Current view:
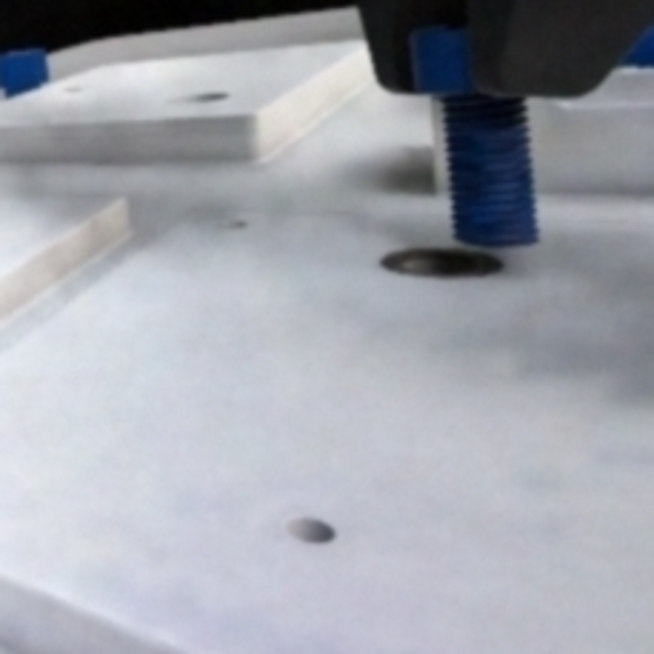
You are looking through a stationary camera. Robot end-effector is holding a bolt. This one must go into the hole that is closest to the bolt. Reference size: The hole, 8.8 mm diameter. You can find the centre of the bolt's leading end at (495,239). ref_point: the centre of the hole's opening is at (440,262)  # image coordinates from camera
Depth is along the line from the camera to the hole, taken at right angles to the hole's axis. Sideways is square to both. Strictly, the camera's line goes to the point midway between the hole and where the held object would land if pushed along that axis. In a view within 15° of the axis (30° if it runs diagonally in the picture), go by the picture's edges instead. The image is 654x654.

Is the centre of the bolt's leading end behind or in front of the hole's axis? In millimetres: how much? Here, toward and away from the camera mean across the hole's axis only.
1.4 mm in front
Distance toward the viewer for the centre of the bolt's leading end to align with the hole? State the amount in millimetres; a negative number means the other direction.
-1.4
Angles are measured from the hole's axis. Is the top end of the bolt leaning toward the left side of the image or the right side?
Left side
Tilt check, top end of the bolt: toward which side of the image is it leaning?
Left
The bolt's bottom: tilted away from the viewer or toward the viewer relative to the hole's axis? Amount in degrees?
2° toward
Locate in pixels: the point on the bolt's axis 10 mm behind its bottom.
(488,165)
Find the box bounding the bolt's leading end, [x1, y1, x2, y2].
[452, 231, 539, 248]
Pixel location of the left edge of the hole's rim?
(398,260)
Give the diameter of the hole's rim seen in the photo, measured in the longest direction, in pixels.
86
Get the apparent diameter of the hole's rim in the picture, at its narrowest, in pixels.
21
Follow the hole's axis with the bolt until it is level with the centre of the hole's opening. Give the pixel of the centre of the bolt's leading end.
(496,267)
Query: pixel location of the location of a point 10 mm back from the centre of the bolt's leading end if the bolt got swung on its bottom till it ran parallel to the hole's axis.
(492,165)
